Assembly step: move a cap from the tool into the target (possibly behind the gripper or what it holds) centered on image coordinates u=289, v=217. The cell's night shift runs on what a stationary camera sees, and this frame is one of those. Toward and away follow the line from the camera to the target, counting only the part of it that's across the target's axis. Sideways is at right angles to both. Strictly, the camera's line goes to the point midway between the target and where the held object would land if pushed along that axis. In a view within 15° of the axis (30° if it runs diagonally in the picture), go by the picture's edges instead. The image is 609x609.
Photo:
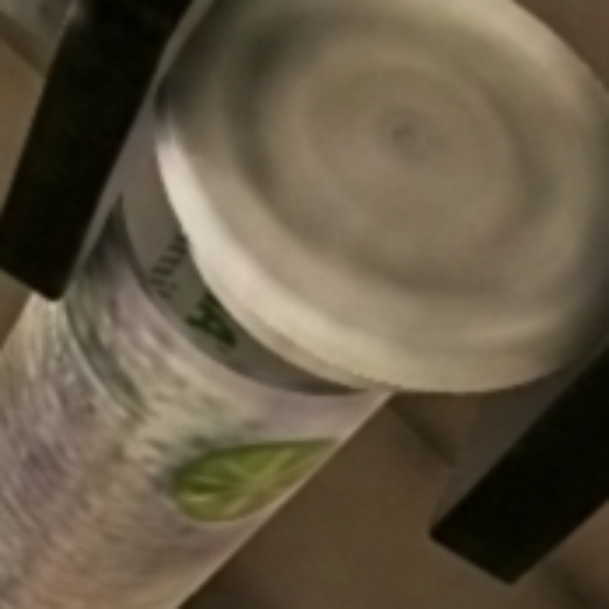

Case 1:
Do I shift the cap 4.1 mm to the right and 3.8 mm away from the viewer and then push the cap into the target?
Not yet. That move goes the wrong way. Tilt the cap's top 4 degrees to the right, pivoting on its leading end. Shift the cap 4.1 mm to the left and 3.8 mm away from the viewer. Then push it straight in.

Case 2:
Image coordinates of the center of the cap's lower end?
(357, 219)

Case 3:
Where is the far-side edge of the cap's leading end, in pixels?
(441, 108)

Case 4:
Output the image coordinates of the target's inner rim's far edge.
(372, 113)

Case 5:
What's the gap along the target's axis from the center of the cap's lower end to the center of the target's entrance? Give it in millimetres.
10.1 mm

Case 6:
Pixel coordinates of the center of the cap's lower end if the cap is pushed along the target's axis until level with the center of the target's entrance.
(307, 281)

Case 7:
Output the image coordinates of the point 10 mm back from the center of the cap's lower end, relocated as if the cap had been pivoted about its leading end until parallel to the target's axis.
(413, 150)
